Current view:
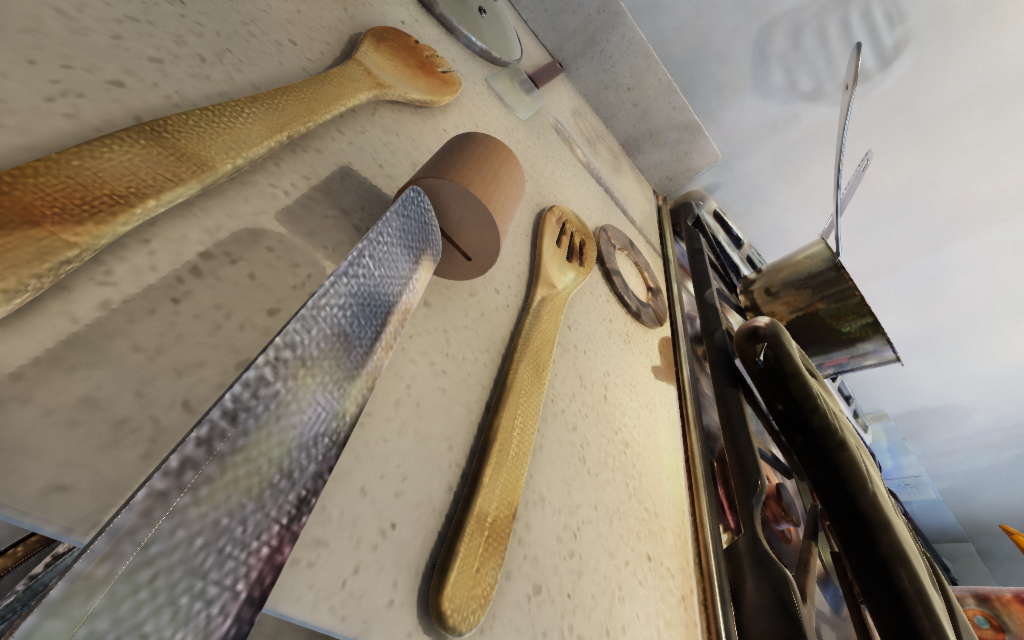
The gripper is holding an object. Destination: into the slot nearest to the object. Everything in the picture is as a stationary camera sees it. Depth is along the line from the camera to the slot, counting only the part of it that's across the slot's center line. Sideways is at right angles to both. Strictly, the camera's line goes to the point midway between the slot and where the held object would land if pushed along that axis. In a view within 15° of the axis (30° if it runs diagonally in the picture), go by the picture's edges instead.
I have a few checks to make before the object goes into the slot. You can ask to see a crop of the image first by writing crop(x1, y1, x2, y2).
crop(130, 20, 560, 450)
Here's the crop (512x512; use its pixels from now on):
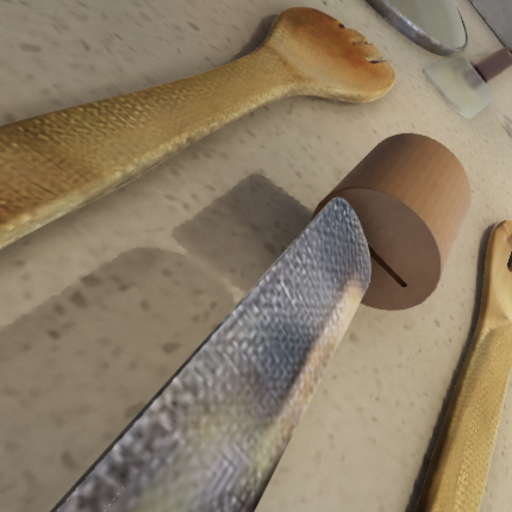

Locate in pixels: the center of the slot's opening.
(374, 255)

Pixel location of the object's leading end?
(360, 227)

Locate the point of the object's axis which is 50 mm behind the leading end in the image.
(297, 339)

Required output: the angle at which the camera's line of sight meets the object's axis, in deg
32 deg

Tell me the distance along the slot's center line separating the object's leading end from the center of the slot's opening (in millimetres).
3 mm

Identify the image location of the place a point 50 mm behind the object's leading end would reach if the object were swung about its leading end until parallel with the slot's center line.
(273, 339)

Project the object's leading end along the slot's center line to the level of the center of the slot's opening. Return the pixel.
(364, 222)

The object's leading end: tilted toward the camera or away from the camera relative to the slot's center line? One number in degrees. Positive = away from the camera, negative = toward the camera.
5

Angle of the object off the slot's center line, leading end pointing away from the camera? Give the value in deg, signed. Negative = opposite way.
5

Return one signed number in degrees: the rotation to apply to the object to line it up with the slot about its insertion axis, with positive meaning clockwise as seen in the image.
-28

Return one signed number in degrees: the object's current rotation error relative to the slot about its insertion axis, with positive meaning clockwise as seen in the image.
28

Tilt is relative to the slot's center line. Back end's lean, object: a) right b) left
a

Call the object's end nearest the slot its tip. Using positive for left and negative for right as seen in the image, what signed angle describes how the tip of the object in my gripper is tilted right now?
4°

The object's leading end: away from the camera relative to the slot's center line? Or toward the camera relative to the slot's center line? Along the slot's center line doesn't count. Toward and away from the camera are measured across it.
toward
